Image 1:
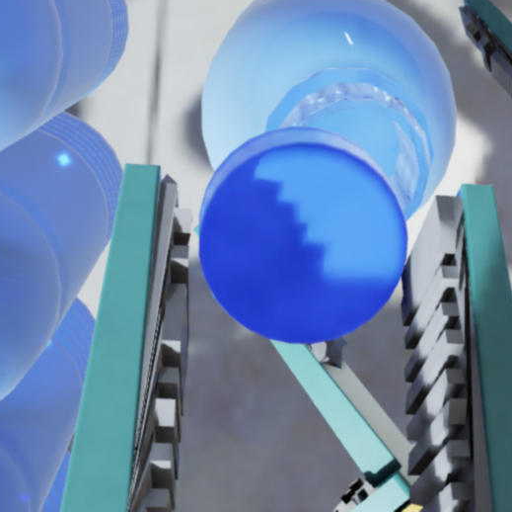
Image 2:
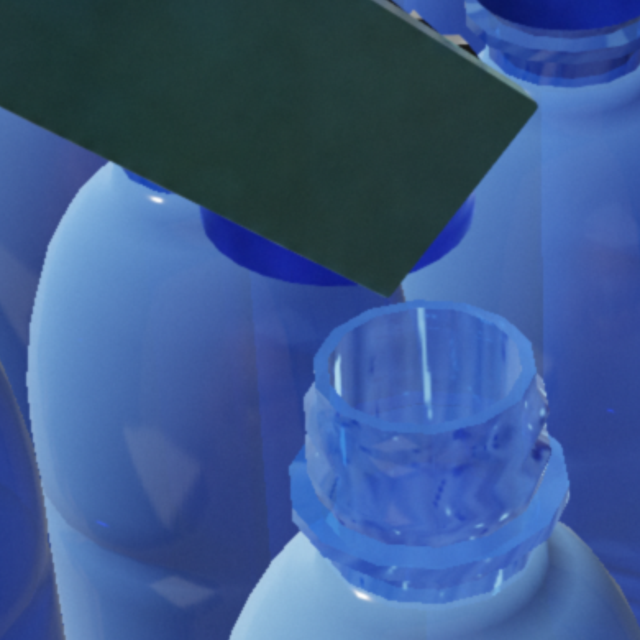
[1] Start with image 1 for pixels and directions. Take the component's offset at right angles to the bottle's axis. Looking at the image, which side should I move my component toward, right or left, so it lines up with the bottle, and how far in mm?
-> Right, 9.9 mm

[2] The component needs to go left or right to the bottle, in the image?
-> Right

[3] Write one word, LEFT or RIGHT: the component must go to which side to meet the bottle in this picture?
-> RIGHT

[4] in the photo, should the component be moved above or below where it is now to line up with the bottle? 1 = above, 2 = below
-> 1

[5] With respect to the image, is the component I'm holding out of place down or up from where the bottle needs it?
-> down
